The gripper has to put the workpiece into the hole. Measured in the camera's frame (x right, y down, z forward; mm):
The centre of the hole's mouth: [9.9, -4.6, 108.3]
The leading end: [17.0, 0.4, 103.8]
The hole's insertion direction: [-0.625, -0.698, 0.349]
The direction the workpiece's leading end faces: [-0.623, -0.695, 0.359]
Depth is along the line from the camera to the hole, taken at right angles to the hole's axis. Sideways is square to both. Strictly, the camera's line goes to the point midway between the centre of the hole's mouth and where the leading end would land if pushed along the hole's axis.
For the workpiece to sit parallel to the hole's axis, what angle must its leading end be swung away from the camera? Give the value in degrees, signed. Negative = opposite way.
-0.6
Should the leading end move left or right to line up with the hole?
left
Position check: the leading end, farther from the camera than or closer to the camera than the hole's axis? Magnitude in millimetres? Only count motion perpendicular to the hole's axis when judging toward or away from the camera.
1.0 mm closer
